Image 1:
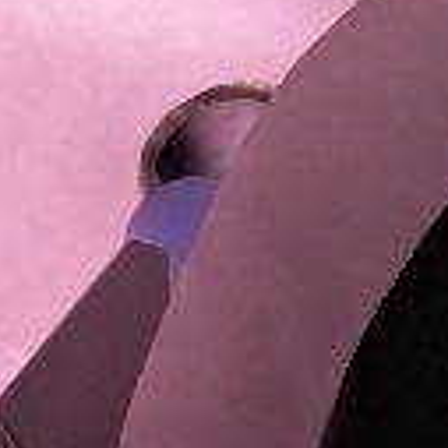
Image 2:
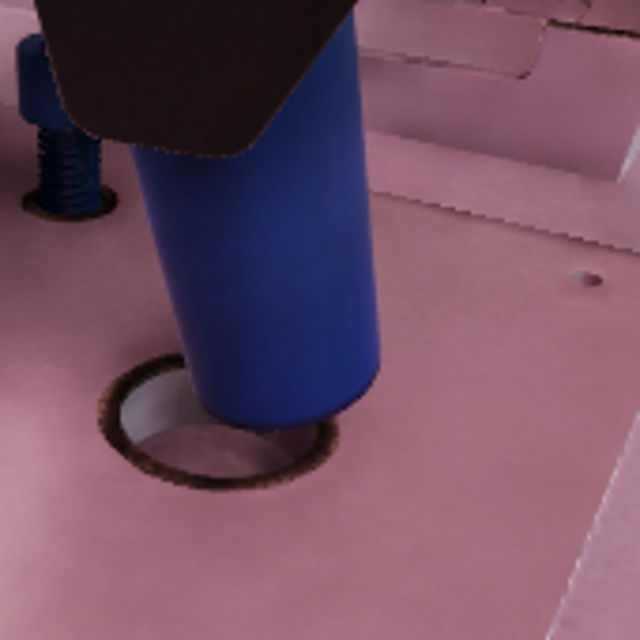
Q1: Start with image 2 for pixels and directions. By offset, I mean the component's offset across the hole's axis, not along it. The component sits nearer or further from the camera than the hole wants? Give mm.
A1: Nearer, 4 mm.

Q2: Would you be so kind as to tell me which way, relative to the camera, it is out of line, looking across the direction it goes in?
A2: Toward the camera

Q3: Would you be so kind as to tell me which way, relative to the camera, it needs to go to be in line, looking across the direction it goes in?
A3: Away from the camera

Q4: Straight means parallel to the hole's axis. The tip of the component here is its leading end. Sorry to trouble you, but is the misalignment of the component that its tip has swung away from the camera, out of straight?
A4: Yes

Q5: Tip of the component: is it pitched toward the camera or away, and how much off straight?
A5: Away, 9°

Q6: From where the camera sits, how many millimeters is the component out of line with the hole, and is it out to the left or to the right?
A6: 5 mm, to the right

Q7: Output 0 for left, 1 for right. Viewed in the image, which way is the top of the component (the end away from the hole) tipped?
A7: 0

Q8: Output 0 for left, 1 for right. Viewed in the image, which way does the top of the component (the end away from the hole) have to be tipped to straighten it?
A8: 1

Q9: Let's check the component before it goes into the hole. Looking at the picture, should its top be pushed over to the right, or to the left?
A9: Right
